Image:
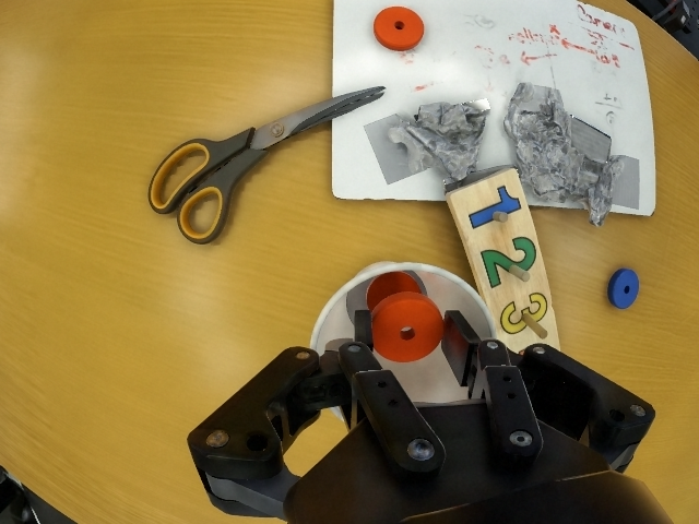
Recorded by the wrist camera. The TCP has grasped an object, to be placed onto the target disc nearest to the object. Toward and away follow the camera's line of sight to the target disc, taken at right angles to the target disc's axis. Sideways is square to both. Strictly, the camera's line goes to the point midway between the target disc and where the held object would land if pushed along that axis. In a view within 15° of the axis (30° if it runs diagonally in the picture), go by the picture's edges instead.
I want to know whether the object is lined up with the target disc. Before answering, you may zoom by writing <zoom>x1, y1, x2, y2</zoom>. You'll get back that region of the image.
<zoom>330, 230, 480, 380</zoom>
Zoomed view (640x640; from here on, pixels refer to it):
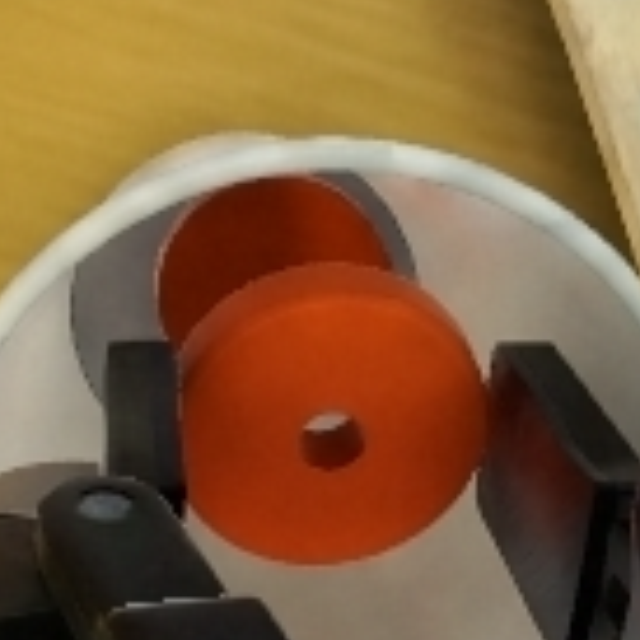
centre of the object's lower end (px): (321, 398)
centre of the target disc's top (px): (276, 296)
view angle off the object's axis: 32 deg
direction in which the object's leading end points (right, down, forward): [0.01, -0.36, 0.93]
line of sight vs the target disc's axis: 16 deg
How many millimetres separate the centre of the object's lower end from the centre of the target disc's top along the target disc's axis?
Can't tell exactly at this size: probably 42 to 66 mm. A closer look would settle it.
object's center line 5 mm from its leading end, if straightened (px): (326, 412)
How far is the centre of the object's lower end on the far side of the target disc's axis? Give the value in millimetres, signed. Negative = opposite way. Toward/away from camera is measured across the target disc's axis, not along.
-2.1
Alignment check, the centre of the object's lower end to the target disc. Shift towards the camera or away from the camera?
away
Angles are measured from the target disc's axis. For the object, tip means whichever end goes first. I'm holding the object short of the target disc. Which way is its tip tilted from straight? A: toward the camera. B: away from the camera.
A
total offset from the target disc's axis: 2.2 mm
